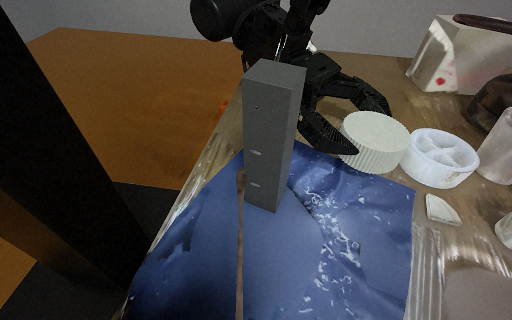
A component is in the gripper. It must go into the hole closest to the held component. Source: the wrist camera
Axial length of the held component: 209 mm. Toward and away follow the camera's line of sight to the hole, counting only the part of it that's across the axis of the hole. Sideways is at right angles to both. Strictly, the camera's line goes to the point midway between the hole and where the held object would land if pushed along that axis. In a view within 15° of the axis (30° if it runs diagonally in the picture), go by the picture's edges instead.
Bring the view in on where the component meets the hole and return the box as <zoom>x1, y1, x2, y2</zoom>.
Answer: <zoom>200, 120, 300, 220</zoom>
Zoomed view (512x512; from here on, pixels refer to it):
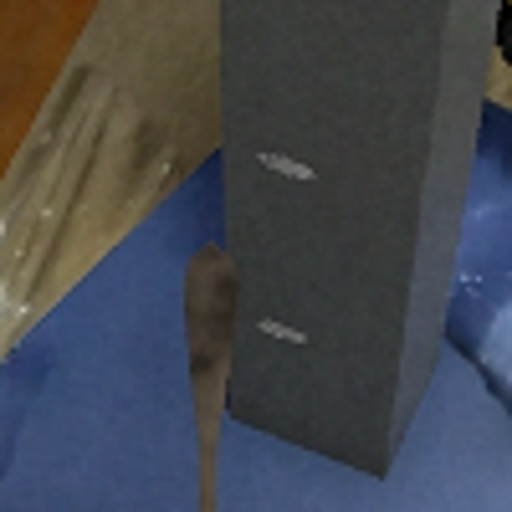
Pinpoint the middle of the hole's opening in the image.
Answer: (285, 165)
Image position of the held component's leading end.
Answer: (211, 244)
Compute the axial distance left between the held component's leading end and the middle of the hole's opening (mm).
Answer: 30.7
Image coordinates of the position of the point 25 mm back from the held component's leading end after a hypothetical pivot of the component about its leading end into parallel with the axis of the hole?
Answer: (142, 344)
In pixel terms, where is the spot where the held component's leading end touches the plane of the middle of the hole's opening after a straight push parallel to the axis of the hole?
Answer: (283, 138)
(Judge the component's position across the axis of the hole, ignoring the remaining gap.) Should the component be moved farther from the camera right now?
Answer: Yes
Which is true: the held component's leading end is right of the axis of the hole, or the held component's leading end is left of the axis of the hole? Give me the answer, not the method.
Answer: Left
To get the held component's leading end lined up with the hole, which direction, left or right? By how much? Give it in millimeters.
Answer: 3.4 mm right
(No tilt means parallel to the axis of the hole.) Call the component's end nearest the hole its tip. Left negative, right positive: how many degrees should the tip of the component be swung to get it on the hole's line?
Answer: 24.8°
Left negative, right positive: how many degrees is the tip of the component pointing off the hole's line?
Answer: -24.8°
